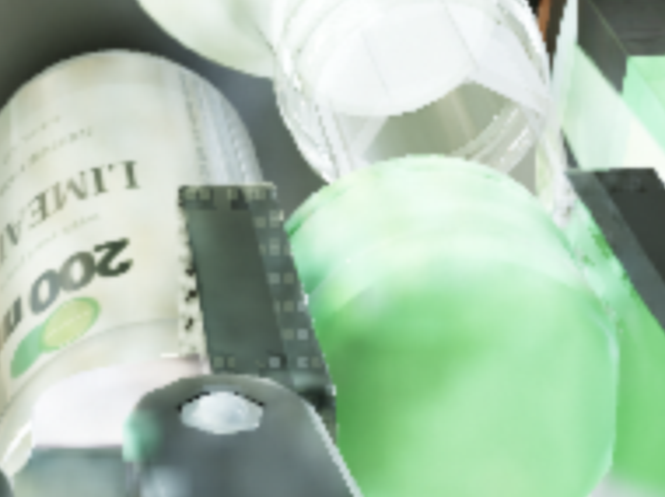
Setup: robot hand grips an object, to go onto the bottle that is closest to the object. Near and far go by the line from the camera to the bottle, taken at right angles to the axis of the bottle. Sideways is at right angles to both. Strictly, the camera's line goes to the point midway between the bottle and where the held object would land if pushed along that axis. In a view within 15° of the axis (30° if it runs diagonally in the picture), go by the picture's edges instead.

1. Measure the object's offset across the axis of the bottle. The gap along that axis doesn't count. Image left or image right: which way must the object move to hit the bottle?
Image right
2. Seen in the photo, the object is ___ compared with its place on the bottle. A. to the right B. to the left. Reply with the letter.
B
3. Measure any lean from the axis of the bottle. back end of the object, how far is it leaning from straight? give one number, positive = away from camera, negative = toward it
-6°
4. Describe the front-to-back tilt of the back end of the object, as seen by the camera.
Leaning toward the camera
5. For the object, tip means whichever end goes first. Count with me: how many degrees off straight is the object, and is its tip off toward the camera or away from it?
6 degrees, away from the camera.
